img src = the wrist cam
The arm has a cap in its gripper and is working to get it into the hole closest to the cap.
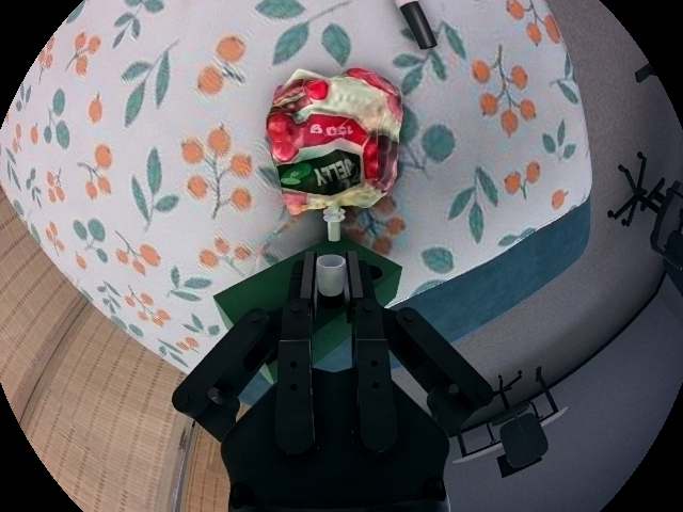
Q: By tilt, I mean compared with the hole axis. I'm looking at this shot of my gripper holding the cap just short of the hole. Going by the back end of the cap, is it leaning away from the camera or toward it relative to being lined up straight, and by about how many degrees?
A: Away from the camera, 8°
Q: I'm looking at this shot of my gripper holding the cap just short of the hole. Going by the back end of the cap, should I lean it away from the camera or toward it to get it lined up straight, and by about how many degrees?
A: Toward the camera, 8°
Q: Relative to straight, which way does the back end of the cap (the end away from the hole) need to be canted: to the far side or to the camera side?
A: Camera side
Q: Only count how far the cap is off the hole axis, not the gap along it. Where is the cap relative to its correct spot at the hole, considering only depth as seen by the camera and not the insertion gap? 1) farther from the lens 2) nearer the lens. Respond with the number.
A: 2
